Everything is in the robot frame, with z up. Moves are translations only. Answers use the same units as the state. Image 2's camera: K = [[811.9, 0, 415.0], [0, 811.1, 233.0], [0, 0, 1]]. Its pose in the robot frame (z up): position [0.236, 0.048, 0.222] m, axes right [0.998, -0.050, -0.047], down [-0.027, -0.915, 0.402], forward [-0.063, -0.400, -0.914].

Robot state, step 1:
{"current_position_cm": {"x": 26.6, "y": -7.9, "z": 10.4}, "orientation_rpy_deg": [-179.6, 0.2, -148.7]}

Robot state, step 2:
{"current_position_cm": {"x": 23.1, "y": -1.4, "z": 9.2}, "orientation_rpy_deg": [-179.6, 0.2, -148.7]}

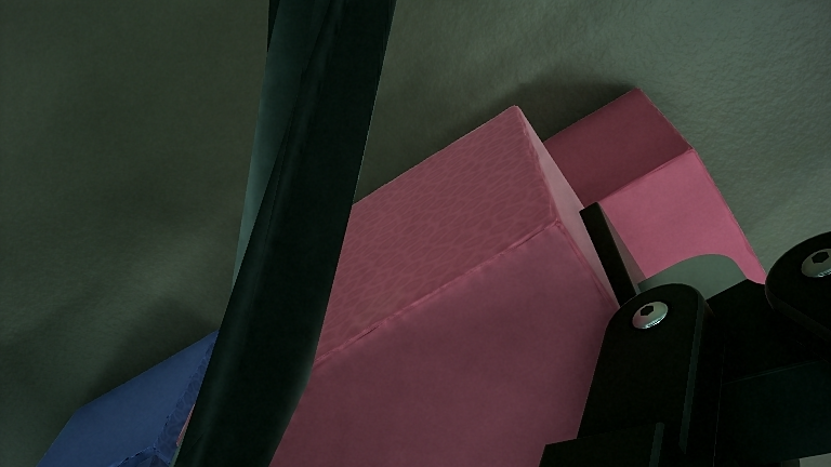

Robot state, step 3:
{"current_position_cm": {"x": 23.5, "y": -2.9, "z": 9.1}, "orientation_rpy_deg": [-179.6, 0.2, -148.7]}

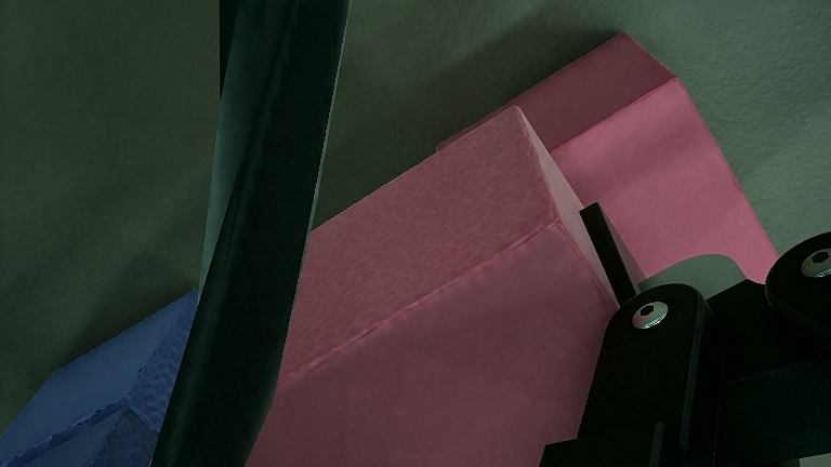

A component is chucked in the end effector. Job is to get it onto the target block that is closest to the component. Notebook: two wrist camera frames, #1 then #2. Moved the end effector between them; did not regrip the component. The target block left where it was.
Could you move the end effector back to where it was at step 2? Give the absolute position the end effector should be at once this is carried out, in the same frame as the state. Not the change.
{"x": 23.1, "y": -1.4, "z": 9.2}

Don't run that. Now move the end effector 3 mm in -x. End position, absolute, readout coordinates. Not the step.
{"x": 23.2, "y": -2.9, "z": 9.1}

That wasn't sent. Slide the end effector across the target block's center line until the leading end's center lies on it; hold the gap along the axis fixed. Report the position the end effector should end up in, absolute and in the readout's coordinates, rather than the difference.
{"x": 26.9, "y": -3.0, "z": 9.1}
